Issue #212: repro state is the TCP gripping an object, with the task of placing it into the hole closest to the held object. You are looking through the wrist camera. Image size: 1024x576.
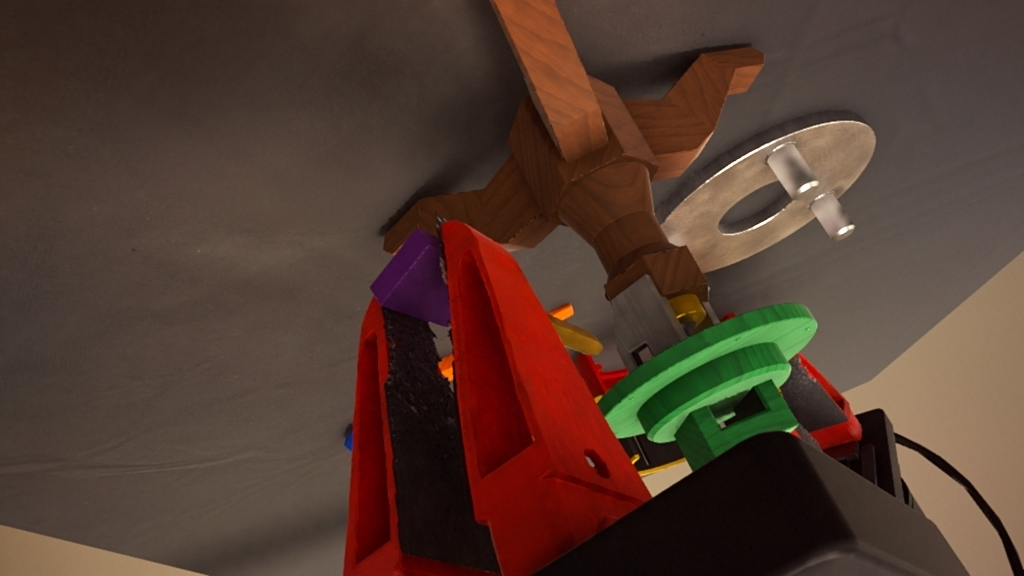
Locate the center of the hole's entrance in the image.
[641, 356]
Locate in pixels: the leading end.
[596, 346]
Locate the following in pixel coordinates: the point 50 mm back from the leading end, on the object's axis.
[476, 298]
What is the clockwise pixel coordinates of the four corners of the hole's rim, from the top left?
[629, 352], [644, 342], [653, 360], [638, 370]
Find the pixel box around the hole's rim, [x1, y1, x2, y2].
[629, 342, 653, 370]
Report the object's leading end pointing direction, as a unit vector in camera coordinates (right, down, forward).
[0.60, 0.27, 0.75]
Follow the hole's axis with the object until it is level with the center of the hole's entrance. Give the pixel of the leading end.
[643, 347]
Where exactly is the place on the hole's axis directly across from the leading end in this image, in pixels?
[594, 355]
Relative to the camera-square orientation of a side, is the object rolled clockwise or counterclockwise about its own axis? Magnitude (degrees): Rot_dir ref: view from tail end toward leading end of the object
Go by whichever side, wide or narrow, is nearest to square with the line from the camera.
clockwise, 24°
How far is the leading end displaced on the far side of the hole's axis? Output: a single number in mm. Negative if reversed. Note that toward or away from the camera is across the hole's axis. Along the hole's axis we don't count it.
-0.5
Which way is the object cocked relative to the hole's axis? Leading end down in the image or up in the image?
down
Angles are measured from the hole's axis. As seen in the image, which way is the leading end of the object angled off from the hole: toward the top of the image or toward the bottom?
bottom
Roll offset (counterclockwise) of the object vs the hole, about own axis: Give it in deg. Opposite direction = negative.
+17
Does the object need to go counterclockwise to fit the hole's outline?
No
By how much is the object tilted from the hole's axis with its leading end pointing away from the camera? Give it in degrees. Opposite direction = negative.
+3
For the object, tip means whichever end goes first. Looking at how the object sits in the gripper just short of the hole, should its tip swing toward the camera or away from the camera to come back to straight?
Its tip should swing 3° toward the camera.
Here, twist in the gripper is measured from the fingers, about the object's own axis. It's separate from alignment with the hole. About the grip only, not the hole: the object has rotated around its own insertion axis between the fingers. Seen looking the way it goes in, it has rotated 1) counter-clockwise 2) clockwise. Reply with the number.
1
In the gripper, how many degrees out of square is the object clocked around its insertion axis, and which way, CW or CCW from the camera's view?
12° CCW
